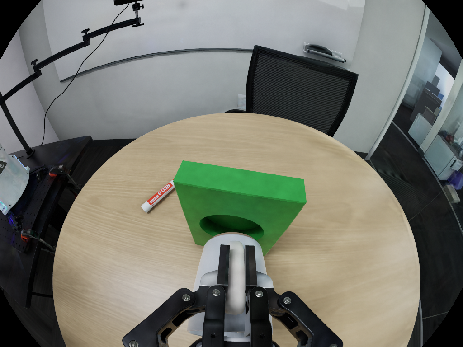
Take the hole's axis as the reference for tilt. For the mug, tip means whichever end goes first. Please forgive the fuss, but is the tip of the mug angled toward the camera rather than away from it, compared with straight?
No

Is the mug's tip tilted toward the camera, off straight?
No.

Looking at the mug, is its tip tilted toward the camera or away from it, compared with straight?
away

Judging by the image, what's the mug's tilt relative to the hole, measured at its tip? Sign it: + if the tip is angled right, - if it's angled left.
-6°

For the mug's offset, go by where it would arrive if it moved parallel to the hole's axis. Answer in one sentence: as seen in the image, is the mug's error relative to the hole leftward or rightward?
Its error is rightward.

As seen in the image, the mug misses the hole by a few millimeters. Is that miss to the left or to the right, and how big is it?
To the right, 5.7 mm

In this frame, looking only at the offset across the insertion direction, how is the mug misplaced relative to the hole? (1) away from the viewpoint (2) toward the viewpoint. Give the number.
1

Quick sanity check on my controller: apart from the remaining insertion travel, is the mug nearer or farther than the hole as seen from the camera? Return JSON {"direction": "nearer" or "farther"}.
{"direction": "farther"}
